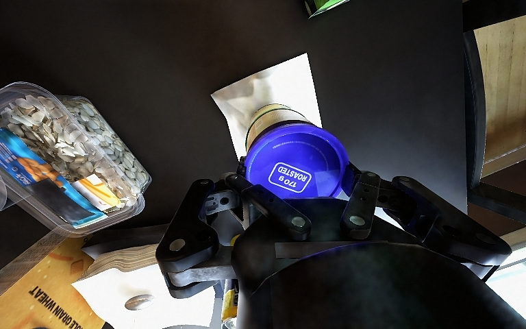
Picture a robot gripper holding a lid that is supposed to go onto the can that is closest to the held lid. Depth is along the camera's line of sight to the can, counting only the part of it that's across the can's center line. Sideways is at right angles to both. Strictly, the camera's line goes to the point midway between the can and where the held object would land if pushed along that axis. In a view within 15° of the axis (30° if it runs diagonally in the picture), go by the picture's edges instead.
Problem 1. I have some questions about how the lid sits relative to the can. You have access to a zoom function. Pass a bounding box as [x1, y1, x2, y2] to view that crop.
[220, 80, 390, 250]
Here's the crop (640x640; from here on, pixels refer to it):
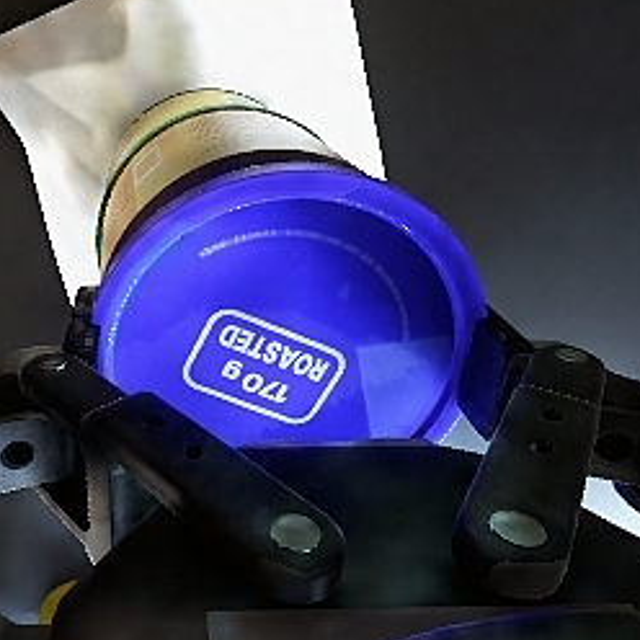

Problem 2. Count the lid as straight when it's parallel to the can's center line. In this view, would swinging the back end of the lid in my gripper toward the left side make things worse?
Yes

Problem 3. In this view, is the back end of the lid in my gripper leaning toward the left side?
Yes

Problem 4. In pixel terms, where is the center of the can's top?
(263, 314)

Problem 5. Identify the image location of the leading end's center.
(279, 352)

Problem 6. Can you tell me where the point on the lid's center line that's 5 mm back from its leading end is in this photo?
(283, 363)

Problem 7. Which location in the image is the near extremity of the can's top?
(194, 166)

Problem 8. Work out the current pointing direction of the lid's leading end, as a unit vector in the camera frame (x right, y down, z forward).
[-0.02, -0.45, 0.89]

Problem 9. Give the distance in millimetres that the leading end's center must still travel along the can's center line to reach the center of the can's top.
17.2 mm

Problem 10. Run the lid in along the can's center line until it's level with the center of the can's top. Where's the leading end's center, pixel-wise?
(263, 319)
